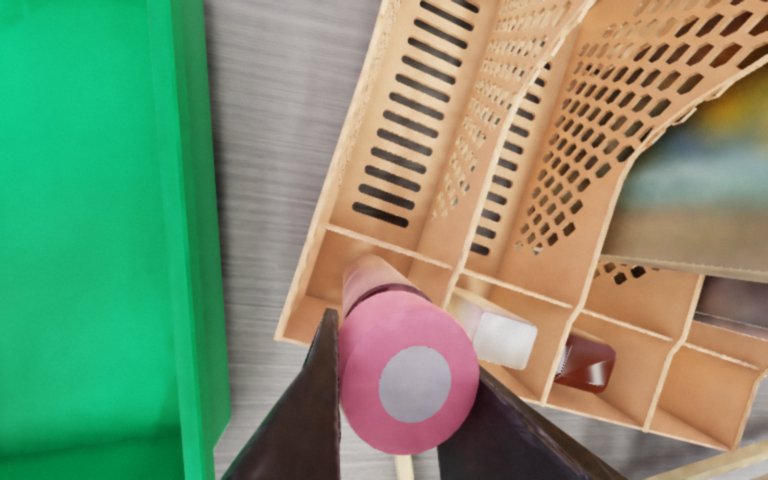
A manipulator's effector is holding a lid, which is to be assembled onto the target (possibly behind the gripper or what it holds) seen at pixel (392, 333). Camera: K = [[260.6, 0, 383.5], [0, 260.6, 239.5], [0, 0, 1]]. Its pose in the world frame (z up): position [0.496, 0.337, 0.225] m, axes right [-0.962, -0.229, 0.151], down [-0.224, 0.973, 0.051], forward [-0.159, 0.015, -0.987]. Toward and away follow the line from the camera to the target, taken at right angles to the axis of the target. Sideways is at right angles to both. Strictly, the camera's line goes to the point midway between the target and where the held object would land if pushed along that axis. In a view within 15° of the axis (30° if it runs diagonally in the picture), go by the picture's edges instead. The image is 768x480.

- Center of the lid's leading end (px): [393, 348]
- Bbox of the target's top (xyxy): [341, 282, 441, 382]
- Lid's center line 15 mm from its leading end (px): [405, 367]
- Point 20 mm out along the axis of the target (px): [404, 357]
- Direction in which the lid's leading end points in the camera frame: [-0.22, 0.00, 0.98]
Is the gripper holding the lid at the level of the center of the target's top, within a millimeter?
No
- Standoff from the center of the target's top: 0.0078 m
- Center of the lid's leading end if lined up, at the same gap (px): [396, 341]
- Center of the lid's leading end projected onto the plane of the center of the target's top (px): [390, 340]
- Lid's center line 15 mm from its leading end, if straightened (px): [402, 370]
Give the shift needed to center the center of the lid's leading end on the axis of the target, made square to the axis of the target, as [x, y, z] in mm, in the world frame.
[-0.4, -3.1, 0.0]
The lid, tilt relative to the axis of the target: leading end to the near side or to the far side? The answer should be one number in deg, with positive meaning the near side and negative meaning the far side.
-1
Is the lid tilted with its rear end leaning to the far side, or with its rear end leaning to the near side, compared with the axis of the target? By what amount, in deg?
1 deg to the near side
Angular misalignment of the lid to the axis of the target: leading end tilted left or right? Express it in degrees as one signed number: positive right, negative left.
-5
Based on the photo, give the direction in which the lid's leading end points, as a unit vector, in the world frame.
[0.05, 0.07, -1.00]
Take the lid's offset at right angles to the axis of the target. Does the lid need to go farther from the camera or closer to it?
Closer to the camera, by 2.2 mm.
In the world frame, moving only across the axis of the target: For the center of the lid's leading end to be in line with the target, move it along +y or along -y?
-y
